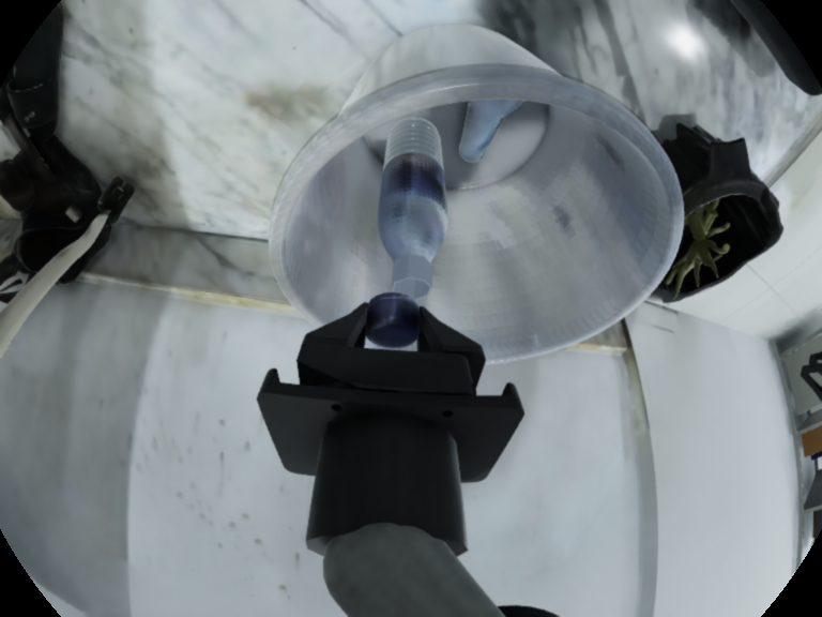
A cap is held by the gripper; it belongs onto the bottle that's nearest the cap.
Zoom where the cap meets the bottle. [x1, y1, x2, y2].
[320, 250, 440, 370]
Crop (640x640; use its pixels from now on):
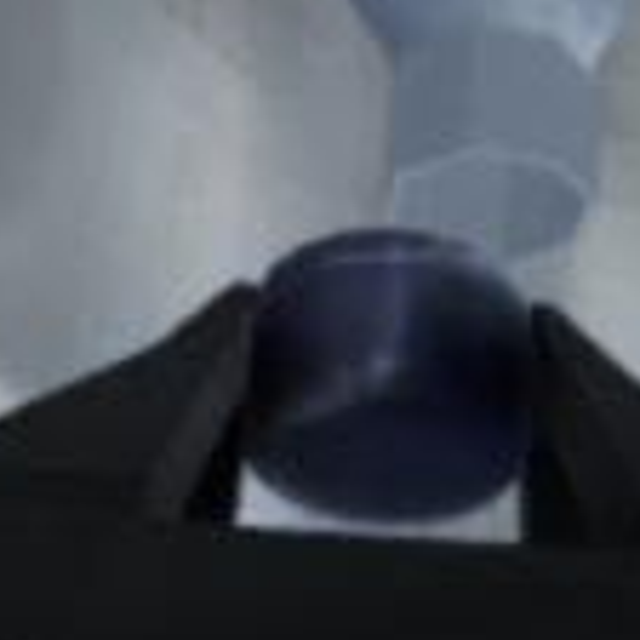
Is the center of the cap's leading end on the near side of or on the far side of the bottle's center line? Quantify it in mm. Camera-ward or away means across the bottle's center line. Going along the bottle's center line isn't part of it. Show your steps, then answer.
Leading end at (392, 302), bottle at (489, 210)
Gap along the axis ≈ 19.4 mm
Pushed straight on, it lands at (398, 174)
Its miss has a component of 34.0 px to the near side
Scale that way ≈ 4.24 px/mm
Offset = 34.0 / 4.24 = 8.0 mm
So: 8.0 mm to the near side
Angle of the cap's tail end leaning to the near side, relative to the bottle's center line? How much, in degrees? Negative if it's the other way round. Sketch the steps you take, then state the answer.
If it were straight, the cap would be seen about 60° from end-on
It's seen about 54° from end-on
Its tail end leans 60 - 54 = 6° to the near side, so its leading end points to the far side
So: 6
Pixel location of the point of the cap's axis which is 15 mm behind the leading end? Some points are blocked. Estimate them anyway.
(386, 404)
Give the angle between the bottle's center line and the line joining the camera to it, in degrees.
57
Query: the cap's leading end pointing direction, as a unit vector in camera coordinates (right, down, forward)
[0.02, -0.81, 0.58]
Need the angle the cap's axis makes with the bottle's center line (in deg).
6
